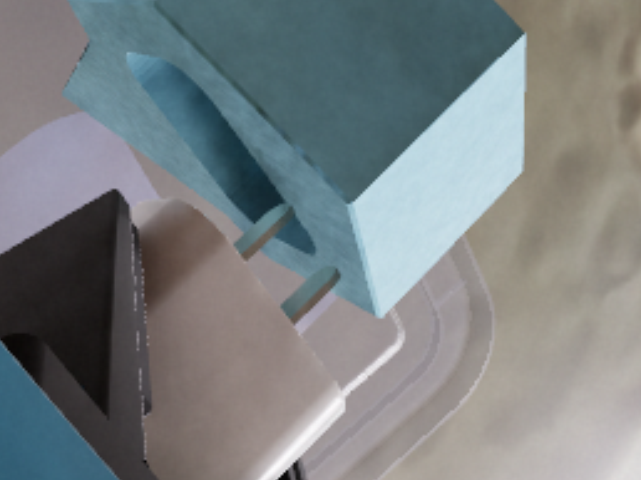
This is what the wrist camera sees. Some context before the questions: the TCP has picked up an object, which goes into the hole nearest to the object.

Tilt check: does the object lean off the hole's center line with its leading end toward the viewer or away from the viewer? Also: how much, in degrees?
Away, 8°
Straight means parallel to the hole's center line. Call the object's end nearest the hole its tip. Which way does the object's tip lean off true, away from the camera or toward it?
Away
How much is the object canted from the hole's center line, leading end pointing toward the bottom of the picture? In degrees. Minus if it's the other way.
1
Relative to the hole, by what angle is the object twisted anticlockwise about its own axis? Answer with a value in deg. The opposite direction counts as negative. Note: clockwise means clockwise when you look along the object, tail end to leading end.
12
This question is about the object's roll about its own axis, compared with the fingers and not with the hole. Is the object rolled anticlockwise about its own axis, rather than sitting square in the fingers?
Yes
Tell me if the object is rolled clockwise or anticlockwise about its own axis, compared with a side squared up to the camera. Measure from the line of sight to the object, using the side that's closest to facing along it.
Clockwise
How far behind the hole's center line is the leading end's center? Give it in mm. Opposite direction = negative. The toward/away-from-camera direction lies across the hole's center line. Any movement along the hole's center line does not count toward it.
-11.5
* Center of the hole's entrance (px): (220, 154)
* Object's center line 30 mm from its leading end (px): (175, 369)
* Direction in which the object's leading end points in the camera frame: [0.70, -0.67, 0.26]
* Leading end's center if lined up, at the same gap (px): (215, 159)
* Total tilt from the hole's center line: 8°
